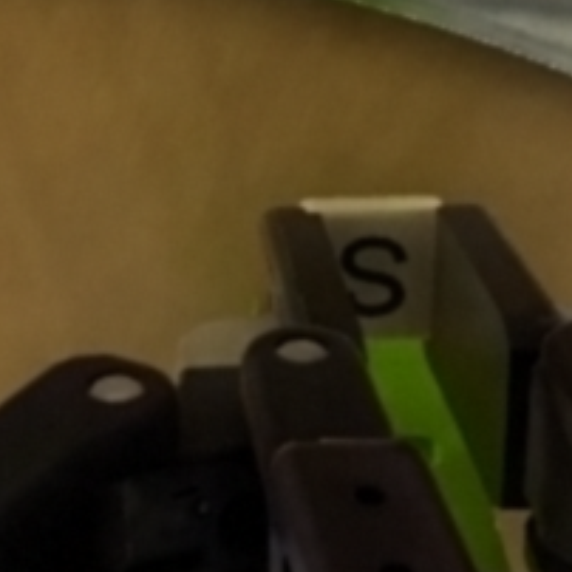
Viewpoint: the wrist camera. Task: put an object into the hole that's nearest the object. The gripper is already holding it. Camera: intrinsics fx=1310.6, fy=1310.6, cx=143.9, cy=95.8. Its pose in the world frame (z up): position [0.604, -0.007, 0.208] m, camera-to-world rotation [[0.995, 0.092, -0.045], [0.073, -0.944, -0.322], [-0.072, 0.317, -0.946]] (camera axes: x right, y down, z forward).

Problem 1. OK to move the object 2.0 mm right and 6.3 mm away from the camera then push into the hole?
No. Swing the object's back end 5° right, pivoting on its leading end. Twist it 6° clockwise, as seen from its back end. Then make that move, and push it straight in.
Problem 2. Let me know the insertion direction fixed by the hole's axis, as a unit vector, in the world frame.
[0.00, -1.00, 0.00]
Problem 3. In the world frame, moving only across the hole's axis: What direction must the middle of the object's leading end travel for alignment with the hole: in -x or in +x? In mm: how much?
+x, 3.0 mm
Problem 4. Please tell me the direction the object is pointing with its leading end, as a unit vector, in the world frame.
[0.08, -1.00, 0.01]
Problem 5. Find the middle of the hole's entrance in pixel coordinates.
[366, 443]
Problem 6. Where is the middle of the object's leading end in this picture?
[366, 334]
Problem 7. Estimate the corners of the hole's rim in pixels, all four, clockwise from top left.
[292, 423], [436, 438], [442, 465], [293, 449]
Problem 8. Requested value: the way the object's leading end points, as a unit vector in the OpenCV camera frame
[0.01, 0.95, 0.31]
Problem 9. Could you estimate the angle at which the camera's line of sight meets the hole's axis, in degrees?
58°
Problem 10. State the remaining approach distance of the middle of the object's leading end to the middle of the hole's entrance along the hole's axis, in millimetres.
20.3 mm
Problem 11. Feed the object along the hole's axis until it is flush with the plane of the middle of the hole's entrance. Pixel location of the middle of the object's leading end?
[347, 465]
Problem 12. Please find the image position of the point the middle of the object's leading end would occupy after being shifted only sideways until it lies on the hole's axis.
[385, 315]
